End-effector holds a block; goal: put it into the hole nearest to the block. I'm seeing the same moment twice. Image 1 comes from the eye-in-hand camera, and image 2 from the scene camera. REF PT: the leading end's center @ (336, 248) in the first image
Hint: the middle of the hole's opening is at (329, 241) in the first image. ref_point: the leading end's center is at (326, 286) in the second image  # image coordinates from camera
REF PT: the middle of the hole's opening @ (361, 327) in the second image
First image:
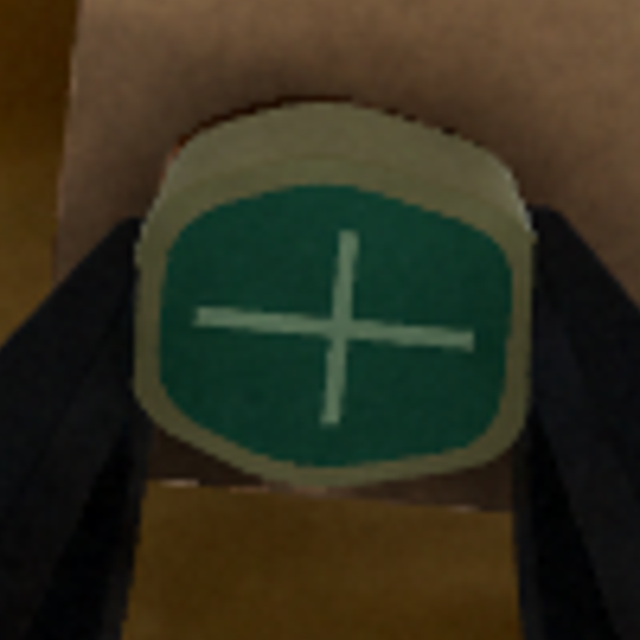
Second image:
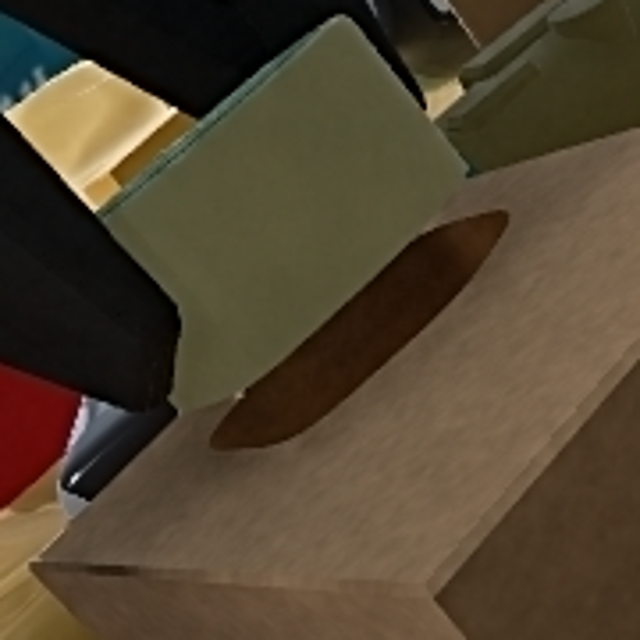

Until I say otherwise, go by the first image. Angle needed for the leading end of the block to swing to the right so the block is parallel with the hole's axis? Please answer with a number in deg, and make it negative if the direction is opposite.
0

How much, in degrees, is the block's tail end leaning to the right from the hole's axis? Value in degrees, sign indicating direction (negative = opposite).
0

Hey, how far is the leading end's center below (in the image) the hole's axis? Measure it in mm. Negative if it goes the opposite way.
-0.6

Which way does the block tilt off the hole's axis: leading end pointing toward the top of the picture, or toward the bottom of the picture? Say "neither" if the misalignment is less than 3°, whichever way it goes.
Up

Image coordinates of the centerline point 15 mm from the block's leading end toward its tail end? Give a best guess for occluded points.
(334, 321)

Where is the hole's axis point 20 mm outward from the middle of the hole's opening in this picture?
(327, 312)

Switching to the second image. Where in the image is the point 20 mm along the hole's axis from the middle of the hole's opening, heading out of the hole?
(209, 135)

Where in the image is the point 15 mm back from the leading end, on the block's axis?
(203, 143)

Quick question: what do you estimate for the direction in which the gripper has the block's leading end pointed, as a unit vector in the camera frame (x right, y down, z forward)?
[0.60, 0.72, 0.34]

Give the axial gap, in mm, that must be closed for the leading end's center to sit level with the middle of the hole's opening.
4.8 mm

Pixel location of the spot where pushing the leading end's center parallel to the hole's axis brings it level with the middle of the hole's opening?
(361, 330)

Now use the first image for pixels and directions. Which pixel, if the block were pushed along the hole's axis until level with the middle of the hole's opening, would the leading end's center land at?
(336, 234)
